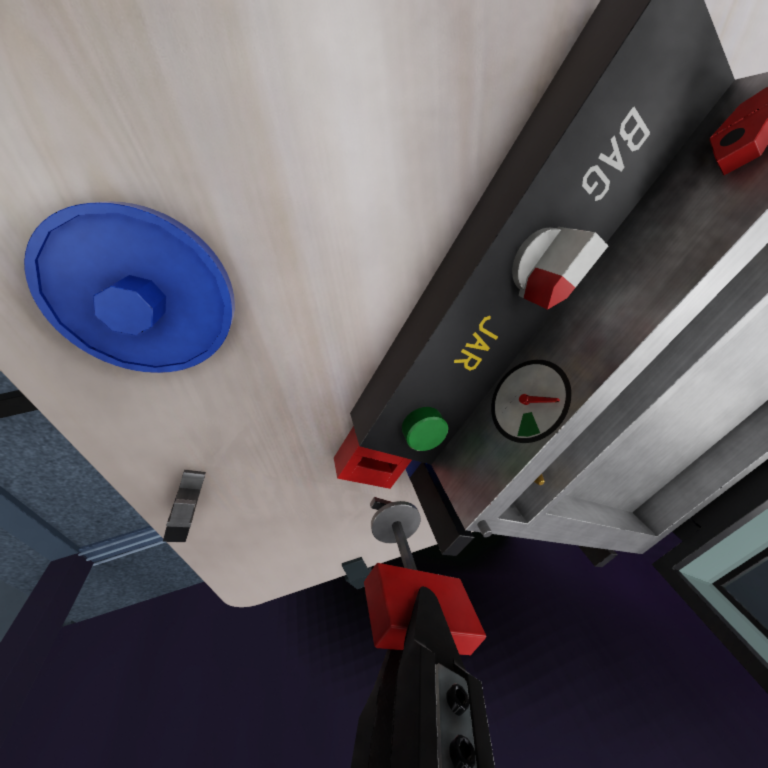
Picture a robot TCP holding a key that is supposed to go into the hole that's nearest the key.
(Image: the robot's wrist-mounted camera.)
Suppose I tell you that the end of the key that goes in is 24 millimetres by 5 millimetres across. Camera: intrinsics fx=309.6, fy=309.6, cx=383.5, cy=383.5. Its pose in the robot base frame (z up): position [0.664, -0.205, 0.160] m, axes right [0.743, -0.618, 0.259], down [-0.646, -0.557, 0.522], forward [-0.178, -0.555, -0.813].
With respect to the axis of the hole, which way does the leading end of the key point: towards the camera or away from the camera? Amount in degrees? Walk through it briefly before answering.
If it were straight, the key would be seen about 56° from end-on
It's seen about 46° from end-on
Its rear end leans 56 - 46 = 10° towards the camera, so its leading end points away from the camera
Answer: 10 degrees away
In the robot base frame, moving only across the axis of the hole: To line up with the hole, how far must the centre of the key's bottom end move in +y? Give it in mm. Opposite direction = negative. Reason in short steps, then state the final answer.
Move right ≈ 0.5 mm, along [0.88, -0.47, 0.00]
Move away from the camera ≈ 6.1 mm, along [-0.47, -0.88, 0.00]
y: 0.5 × -0.47 + 6.1 × -0.88 = -5.6 mm
Answer: -5.6
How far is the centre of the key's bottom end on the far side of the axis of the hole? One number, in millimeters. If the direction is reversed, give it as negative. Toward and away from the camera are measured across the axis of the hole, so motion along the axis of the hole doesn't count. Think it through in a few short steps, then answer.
Leading end at (389, 503), hole at (378, 465)
Gap along the axis ≈ 33.6 mm
Pushed straight in, it lands at (375, 459)
Its miss has a component of 6.4 px towards the camera
Scale that way ≈ 1.06 px/mm
Offset = 6.4 / 1.06 = 6.0 mm
Answer: -6.0
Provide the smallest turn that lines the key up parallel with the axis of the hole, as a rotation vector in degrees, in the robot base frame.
[9, -4, 0]
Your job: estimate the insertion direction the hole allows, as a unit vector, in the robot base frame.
[0.00, 0.00, -1.00]
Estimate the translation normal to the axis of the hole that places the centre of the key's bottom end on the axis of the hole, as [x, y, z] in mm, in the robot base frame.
[-2.4, -5.6, 0.0]
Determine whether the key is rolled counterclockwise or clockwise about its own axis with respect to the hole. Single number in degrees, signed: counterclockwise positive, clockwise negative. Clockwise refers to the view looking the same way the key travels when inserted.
-1
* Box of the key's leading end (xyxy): [369, 495, 409, 511]
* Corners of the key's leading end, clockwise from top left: (373, 495), (409, 505), (405, 511), (369, 501)
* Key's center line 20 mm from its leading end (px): (399, 532)
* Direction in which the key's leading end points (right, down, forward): [-0.22, -0.38, 0.90]
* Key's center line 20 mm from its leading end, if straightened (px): (400, 536)
